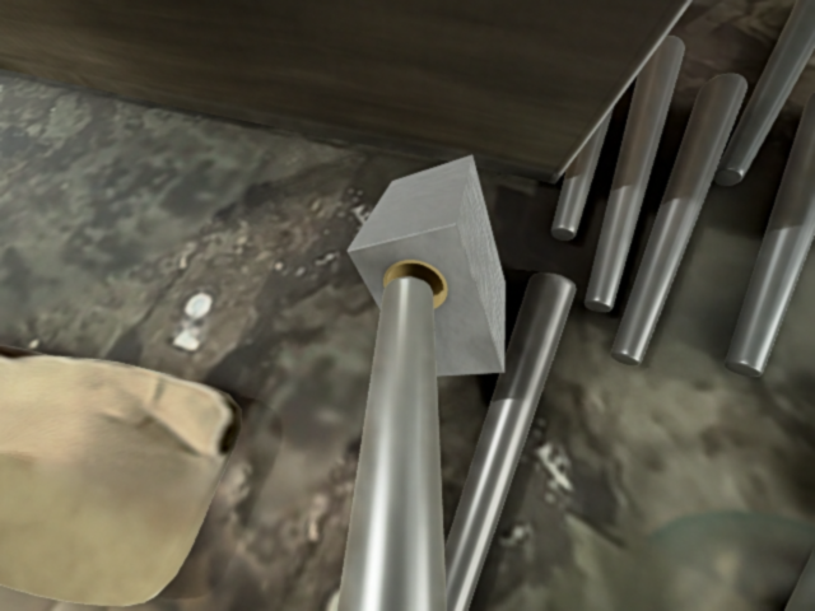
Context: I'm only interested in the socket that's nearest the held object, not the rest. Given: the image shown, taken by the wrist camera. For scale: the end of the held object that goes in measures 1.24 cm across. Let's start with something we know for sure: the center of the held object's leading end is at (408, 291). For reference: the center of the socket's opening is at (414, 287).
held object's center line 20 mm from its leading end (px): (403, 379)
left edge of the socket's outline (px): (387, 278)
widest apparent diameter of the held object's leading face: 50 px
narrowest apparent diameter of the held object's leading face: 32 px
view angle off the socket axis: 40.5 degrees
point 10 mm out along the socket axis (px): (405, 315)
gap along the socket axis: 9.1 mm
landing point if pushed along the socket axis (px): (416, 266)
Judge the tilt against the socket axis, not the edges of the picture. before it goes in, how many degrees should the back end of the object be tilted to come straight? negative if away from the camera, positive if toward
+8.1°
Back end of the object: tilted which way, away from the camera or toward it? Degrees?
Away from the camera, 8.1°
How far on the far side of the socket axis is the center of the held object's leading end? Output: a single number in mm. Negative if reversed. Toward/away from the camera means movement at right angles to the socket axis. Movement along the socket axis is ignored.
-6.3
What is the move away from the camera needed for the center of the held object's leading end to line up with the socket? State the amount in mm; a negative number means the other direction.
6.3
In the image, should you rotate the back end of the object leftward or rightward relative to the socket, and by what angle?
Leftward, 12.4°
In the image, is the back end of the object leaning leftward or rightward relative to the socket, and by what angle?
Rightward, 12.4°
